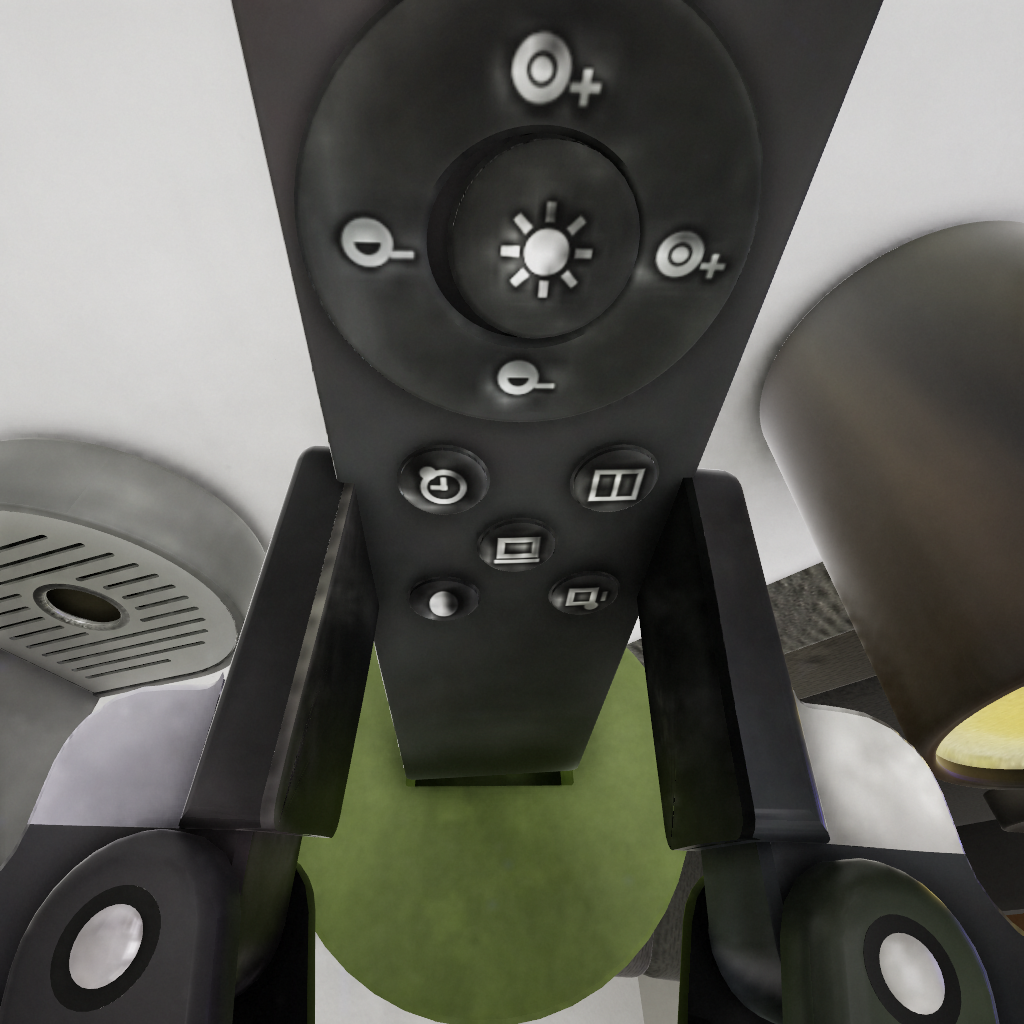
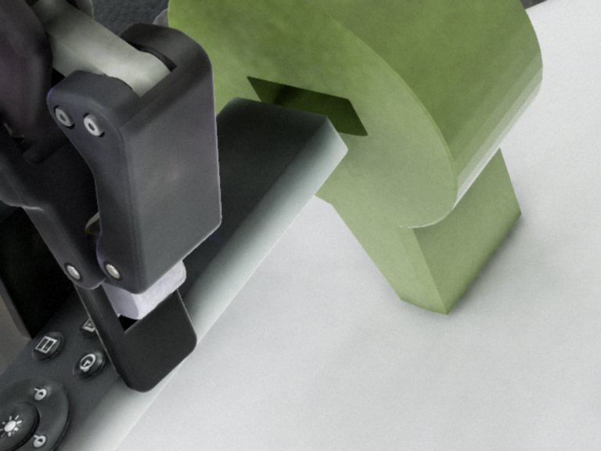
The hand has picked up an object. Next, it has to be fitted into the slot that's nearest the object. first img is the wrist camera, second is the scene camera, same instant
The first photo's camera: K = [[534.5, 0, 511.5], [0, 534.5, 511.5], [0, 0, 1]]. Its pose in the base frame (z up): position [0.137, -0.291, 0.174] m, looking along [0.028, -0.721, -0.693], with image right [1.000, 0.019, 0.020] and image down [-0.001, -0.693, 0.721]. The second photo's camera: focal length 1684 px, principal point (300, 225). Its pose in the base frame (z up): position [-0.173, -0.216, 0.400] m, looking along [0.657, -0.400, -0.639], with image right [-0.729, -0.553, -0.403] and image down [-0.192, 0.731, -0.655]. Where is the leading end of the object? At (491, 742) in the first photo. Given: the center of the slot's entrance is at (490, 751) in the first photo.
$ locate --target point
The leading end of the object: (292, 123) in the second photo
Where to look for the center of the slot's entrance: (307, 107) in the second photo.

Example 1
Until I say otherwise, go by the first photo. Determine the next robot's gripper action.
Turn the object 3° clockwise, as seen from its back end. Then slide it straight in.
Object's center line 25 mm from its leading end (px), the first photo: (496, 692)
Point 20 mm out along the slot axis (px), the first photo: (492, 717)
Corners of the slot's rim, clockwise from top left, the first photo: (412, 719), (567, 719), (574, 785), (405, 786)
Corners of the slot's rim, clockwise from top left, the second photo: (245, 75), (348, 99), (371, 140), (269, 114)
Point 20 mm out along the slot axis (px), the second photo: (264, 159)
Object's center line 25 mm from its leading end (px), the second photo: (238, 190)
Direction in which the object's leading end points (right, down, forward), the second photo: [0.58, -0.74, 0.36]
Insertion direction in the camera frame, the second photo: [0.58, -0.72, 0.38]
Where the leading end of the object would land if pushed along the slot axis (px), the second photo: (306, 105)
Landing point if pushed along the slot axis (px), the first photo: (491, 753)
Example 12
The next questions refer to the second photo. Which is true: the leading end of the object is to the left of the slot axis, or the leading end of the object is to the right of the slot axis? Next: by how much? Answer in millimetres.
0.4 mm left
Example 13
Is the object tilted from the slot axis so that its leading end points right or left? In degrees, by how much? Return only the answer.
1° left
